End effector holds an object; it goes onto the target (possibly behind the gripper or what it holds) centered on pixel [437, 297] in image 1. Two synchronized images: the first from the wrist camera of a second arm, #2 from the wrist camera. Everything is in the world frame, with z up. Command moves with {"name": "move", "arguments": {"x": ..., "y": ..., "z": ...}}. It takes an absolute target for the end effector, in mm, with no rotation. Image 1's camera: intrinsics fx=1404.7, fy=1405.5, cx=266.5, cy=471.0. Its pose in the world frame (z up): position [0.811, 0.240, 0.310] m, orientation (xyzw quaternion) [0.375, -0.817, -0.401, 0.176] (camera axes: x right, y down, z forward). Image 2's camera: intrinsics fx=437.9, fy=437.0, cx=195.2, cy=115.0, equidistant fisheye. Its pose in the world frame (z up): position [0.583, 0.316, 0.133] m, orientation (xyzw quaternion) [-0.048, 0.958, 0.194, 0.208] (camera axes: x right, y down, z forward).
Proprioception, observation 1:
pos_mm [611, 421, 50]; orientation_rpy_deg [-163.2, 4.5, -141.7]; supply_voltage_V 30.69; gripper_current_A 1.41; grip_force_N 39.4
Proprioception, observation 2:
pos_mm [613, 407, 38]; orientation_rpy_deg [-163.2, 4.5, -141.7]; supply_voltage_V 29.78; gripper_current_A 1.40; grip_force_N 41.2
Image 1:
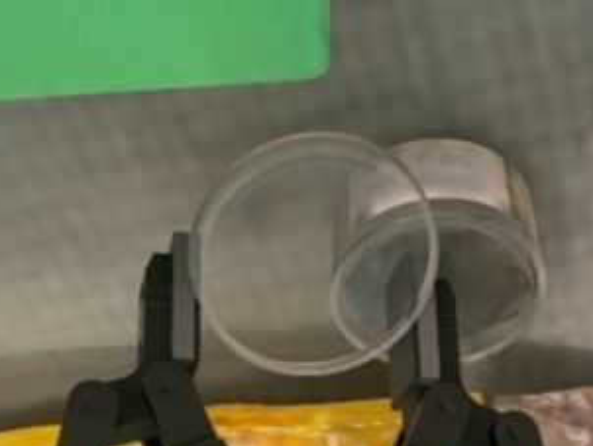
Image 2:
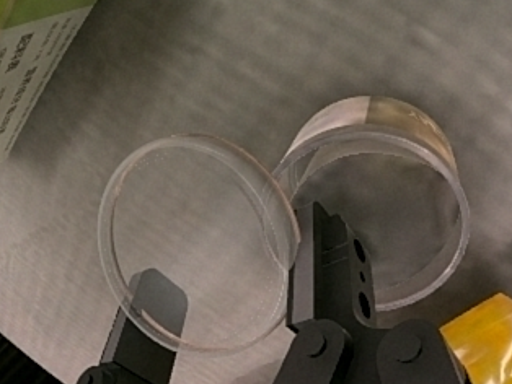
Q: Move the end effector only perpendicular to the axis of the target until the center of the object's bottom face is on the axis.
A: {"name": "move", "arguments": {"x": 570, "y": 399, "z": 38}}
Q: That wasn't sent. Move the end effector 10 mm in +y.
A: {"name": "move", "arguments": {"x": 613, "y": 417, "z": 38}}
